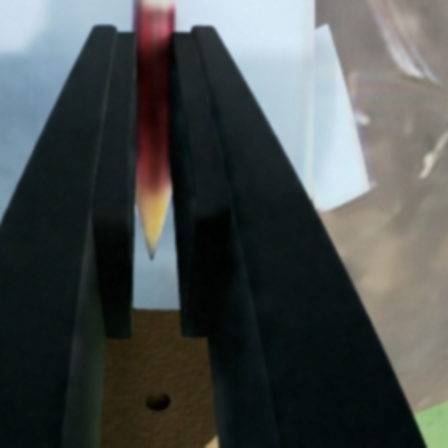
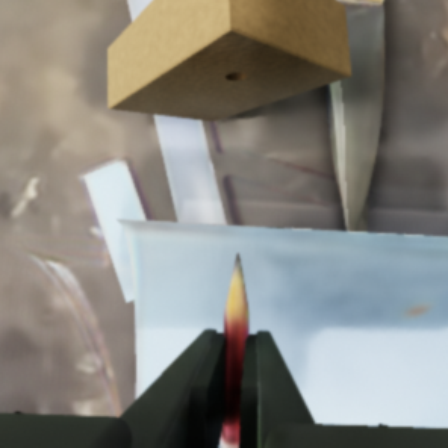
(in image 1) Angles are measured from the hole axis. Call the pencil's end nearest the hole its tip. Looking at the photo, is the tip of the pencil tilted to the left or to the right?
To the left.
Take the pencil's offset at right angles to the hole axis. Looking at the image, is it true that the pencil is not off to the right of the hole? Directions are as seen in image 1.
No
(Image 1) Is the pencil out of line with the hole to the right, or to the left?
right
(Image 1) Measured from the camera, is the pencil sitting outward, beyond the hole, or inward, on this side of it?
Inward
